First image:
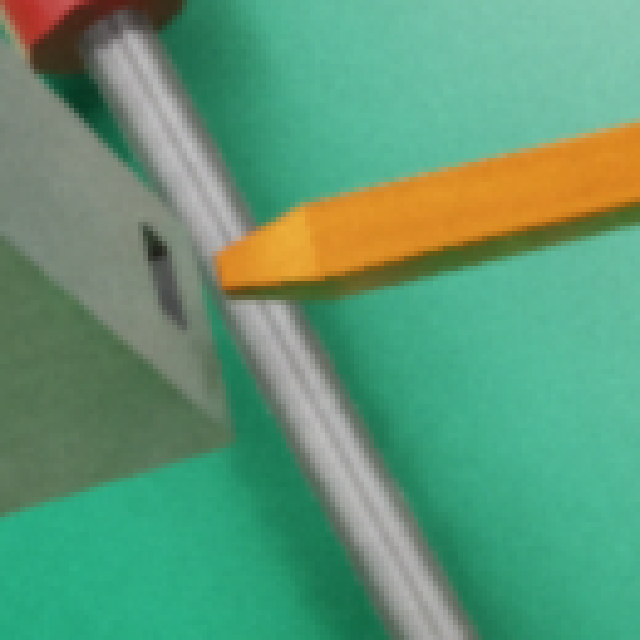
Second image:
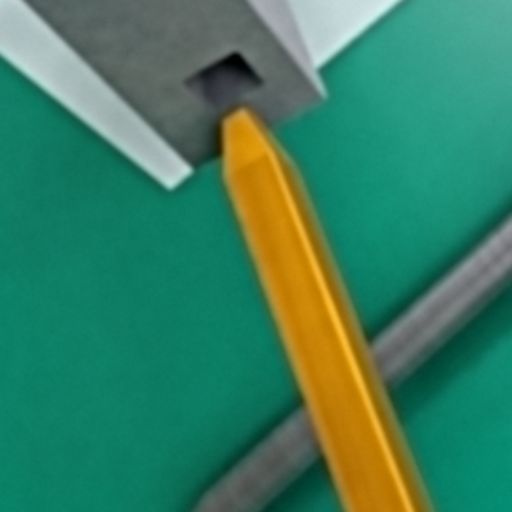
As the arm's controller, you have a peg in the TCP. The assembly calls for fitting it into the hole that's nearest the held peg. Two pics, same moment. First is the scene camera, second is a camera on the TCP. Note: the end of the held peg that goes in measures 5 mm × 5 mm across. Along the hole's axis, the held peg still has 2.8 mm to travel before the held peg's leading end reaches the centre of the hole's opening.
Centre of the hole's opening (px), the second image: (223, 82)
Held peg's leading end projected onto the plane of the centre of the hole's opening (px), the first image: (175, 291)
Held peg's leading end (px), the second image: (239, 117)
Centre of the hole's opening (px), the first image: (164, 277)
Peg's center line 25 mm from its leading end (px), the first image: (624, 177)
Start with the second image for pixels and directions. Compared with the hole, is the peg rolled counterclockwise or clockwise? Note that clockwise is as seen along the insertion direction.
Counterclockwise
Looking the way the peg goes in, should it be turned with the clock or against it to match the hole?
With it
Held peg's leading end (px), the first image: (218, 277)
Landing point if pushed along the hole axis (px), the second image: (231, 94)
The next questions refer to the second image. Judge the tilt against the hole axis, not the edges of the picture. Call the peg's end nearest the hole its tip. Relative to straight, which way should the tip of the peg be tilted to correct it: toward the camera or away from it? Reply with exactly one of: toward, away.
away
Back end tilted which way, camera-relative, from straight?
Away from the camera.
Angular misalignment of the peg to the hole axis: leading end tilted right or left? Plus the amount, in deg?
Left, 2 deg
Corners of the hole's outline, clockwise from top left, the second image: (180, 80), (237, 49), (265, 83), (210, 113)
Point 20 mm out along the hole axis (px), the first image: (482, 175)
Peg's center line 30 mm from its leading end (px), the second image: (356, 425)
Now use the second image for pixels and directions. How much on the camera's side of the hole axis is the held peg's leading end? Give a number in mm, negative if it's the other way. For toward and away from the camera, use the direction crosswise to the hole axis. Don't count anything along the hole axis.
-2.0
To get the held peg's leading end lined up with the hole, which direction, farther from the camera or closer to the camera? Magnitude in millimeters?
Closer, 2.0 mm
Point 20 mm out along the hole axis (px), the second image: (285, 261)
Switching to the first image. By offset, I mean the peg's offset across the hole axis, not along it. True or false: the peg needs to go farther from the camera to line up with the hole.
False
